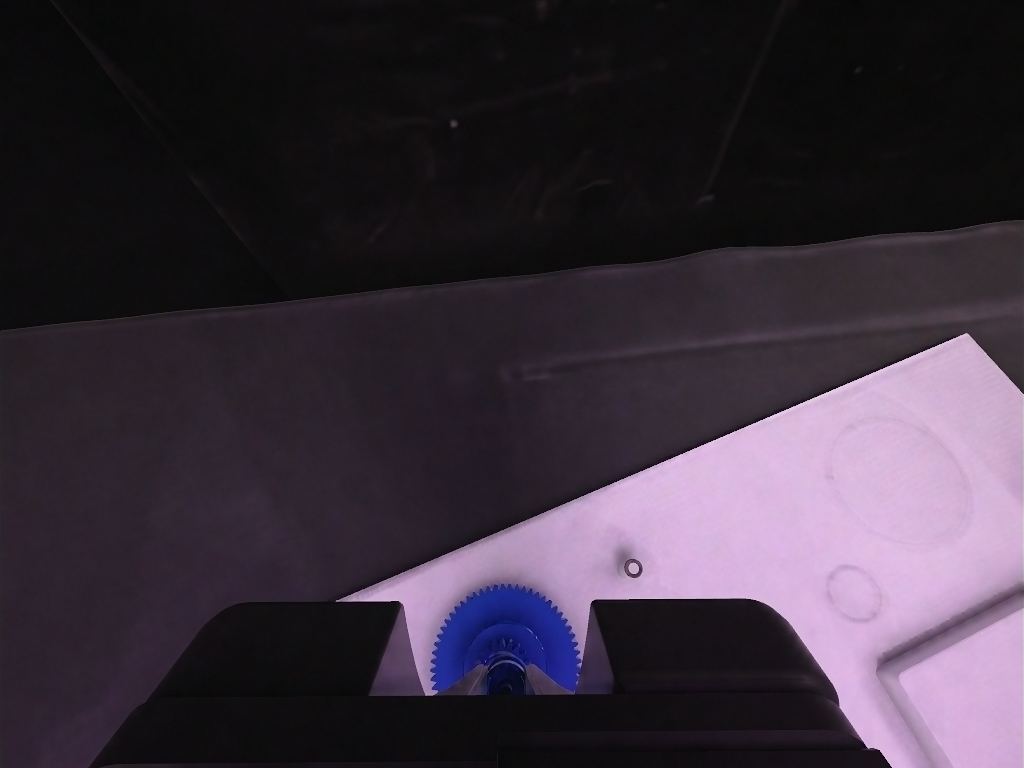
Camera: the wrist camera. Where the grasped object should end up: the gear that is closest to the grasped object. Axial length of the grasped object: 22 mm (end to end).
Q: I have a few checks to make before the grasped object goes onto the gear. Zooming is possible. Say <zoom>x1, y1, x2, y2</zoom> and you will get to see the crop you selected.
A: <zoom>450, 600, 570, 720</zoom>
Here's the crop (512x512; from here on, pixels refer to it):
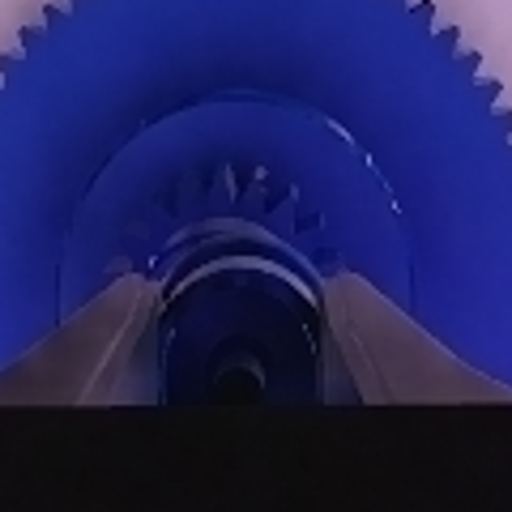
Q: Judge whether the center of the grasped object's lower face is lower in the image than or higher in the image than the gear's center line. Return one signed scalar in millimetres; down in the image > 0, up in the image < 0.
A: -2.1
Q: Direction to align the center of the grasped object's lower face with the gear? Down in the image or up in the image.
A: down
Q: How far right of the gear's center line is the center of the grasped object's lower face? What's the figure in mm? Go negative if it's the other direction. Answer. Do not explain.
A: 2.6
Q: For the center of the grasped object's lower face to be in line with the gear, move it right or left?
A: left
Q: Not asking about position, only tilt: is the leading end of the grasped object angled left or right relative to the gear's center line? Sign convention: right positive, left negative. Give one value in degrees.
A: -1
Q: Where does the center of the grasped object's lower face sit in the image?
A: (242, 341)
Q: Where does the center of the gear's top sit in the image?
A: (217, 338)
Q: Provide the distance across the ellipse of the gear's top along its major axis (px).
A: 219
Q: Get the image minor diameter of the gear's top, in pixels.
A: 185
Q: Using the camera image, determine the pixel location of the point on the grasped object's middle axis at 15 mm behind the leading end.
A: (239, 380)
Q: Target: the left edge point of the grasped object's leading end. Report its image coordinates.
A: (145, 341)
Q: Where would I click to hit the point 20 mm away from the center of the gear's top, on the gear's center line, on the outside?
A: (205, 385)
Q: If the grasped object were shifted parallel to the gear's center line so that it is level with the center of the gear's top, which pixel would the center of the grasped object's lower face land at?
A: (249, 308)
